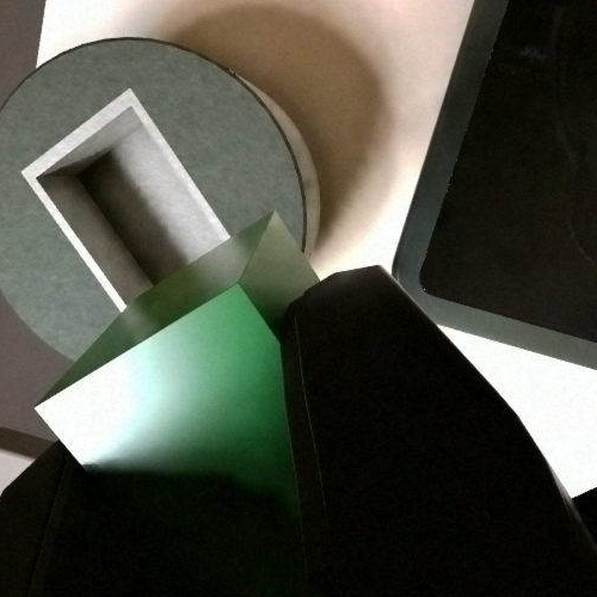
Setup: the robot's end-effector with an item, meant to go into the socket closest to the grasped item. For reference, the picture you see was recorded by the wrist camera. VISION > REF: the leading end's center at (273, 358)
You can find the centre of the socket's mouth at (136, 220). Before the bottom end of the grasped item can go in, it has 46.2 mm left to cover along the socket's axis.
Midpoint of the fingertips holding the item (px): (235, 409)
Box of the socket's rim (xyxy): [35, 105, 237, 327]
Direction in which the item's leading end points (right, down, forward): [0.07, -0.36, 0.93]
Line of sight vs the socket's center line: 19°
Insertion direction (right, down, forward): [0.10, -0.25, 0.96]
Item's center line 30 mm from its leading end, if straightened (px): (238, 434)
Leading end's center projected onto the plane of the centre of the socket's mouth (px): (300, 298)
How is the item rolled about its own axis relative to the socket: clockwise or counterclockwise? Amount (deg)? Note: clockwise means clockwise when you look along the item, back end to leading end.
Clockwise, 2°
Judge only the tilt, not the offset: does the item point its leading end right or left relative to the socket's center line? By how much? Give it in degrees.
Left, 2°
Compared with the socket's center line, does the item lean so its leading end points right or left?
Left
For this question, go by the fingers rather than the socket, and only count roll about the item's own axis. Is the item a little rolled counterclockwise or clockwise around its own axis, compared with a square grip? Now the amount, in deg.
Clockwise, 1°
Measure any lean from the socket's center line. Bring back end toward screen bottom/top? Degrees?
Toward screen top, 6°
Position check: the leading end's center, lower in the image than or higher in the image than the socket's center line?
Lower
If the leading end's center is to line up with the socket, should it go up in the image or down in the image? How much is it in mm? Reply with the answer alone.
Up, 16.8 mm
